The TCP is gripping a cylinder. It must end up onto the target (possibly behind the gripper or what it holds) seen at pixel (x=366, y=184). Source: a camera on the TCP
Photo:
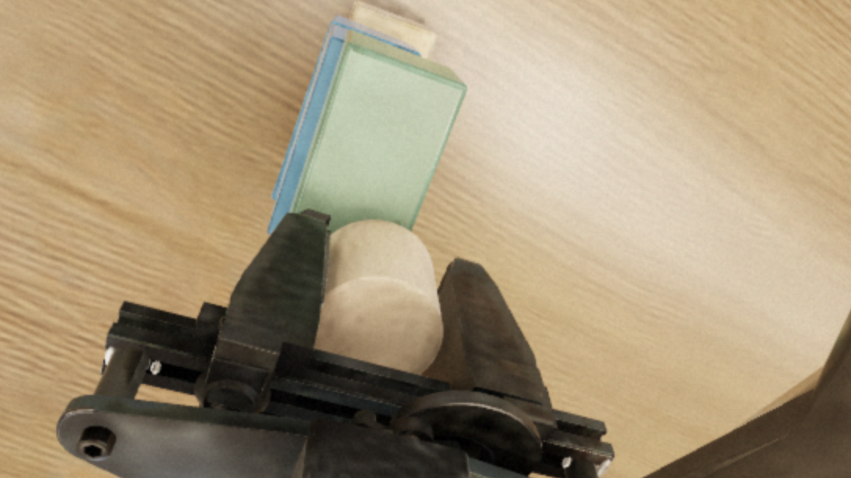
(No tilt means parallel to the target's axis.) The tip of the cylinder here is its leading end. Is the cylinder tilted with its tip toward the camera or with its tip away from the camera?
It's tilted 3° with its tip toward the camera.
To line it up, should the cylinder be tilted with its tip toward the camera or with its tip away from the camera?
Tilt it 3° with its tip away from the camera.
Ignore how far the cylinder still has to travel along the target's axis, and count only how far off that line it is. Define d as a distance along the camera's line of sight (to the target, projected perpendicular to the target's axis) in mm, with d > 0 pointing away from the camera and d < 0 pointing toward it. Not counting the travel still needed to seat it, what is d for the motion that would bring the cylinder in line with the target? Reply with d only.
-22.9
